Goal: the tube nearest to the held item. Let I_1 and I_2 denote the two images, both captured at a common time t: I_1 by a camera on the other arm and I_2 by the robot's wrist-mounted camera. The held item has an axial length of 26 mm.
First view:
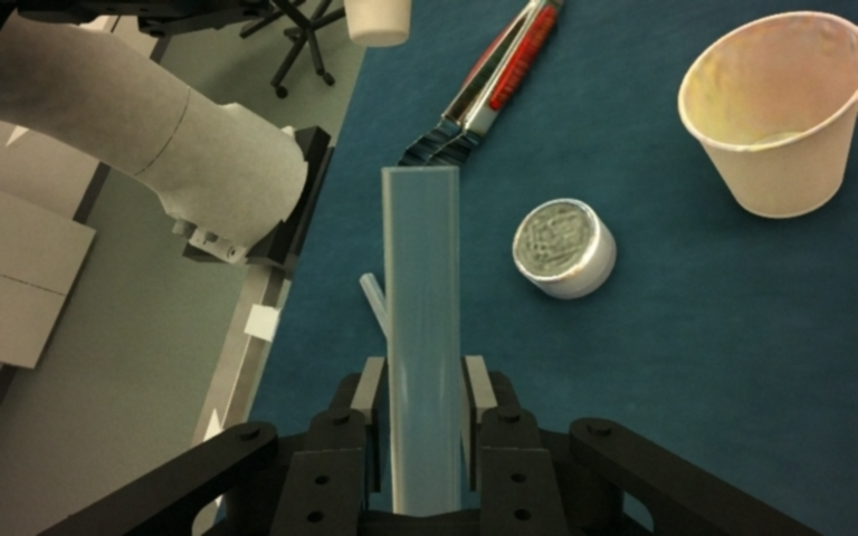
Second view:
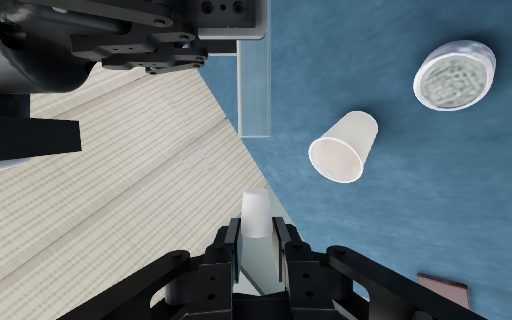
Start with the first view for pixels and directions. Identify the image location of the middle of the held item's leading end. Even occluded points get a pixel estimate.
x=379, y=40
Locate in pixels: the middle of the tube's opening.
x=420, y=166
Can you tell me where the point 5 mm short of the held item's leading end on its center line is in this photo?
x=378, y=19
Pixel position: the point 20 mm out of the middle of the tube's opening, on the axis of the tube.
x=418, y=89
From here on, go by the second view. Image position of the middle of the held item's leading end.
x=255, y=190
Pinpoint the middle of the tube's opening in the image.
x=254, y=137
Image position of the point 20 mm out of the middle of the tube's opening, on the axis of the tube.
x=255, y=168
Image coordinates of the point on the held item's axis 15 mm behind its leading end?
x=256, y=213
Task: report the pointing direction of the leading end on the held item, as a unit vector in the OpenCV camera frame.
[-0.02, -0.99, -0.10]
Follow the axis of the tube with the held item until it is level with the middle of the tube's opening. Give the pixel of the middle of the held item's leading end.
x=255, y=137
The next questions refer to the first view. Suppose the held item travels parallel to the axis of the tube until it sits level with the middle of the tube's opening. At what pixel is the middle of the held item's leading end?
x=383, y=167
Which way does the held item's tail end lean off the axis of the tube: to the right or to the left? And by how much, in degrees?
0.9° left
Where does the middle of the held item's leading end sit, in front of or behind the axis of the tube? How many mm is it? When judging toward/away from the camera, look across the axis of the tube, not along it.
0.7 mm behind
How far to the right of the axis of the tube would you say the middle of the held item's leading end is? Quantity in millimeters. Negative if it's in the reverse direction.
-9.9
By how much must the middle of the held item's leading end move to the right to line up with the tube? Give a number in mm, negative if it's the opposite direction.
+9.9
